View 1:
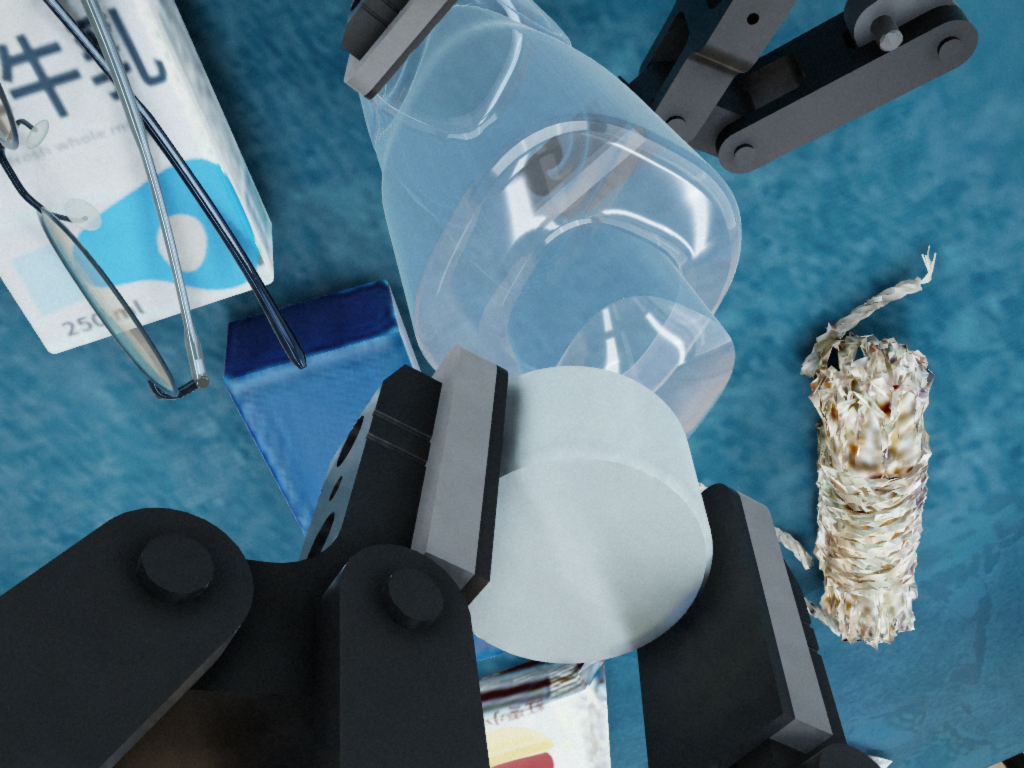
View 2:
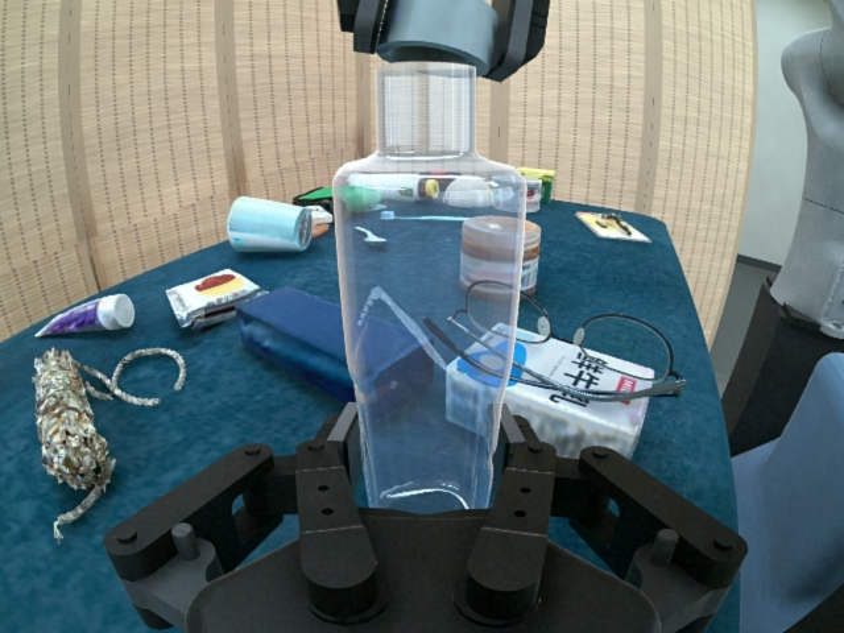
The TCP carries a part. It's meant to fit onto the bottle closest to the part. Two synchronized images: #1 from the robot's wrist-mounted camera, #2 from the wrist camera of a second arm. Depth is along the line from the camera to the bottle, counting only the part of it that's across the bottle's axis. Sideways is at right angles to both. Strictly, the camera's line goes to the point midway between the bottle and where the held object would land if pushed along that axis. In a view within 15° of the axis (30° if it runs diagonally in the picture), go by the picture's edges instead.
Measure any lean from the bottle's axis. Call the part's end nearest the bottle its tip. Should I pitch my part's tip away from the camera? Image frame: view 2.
Yes.
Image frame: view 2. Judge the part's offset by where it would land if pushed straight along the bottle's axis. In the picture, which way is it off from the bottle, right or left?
right
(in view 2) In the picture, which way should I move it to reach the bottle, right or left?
left
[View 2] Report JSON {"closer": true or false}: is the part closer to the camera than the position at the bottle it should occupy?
{"closer": false}
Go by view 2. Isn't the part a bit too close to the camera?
No
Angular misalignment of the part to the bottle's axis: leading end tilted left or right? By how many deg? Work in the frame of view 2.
11° left
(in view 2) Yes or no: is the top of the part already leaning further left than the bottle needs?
no
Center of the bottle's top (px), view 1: [638, 387]
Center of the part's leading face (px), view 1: [566, 475]
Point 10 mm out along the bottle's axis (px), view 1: [664, 429]
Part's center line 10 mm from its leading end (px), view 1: [569, 523]
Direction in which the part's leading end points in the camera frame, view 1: [0.01, -0.53, 0.85]
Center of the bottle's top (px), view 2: [424, 69]
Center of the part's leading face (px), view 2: [432, 61]
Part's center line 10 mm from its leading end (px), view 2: [438, 31]
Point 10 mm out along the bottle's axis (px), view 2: [423, 34]
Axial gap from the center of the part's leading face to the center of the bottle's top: 4.8 mm
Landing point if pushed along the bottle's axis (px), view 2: [432, 76]
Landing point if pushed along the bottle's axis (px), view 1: [557, 453]
